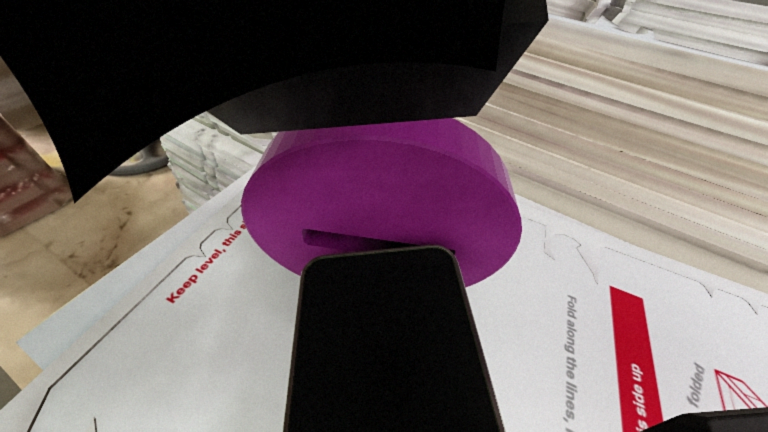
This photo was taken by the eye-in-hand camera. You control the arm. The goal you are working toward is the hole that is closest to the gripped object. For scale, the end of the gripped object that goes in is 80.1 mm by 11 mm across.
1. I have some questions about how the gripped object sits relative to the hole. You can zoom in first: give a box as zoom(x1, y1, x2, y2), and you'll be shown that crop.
zoom(250, 132, 550, 432)
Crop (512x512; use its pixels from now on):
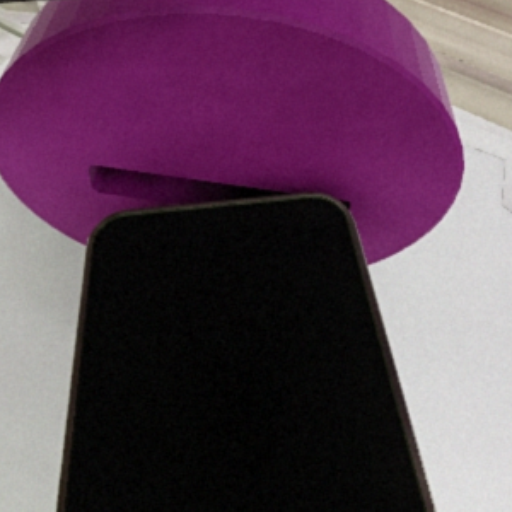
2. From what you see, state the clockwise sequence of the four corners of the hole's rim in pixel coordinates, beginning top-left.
x=87, y=164, x=353, y=202, x=337, y=226, x=92, y=192
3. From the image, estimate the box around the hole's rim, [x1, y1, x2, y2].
[87, 164, 353, 226]
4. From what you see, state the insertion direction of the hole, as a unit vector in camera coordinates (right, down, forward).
[0.09, -0.78, 0.62]
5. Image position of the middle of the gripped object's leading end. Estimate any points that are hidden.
x=218, y=206
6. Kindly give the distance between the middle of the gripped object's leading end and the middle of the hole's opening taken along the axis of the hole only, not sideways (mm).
6 mm
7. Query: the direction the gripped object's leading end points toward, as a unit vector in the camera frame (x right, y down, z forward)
[-0.08, -0.78, 0.62]
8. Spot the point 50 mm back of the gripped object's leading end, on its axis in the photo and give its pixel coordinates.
x=232, y=378
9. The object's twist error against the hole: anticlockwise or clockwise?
The twist error is anticlockwise.
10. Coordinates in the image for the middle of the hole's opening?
x=219, y=196
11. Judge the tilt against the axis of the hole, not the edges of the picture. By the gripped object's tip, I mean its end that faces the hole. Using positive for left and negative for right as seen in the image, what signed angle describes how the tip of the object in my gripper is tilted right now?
10°
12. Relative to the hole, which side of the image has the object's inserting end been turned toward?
Left
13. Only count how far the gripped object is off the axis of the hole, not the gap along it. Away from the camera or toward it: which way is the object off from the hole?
toward
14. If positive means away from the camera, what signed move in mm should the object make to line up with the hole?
+5 mm
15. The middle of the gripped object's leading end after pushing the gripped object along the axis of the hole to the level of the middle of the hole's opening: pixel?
x=220, y=189
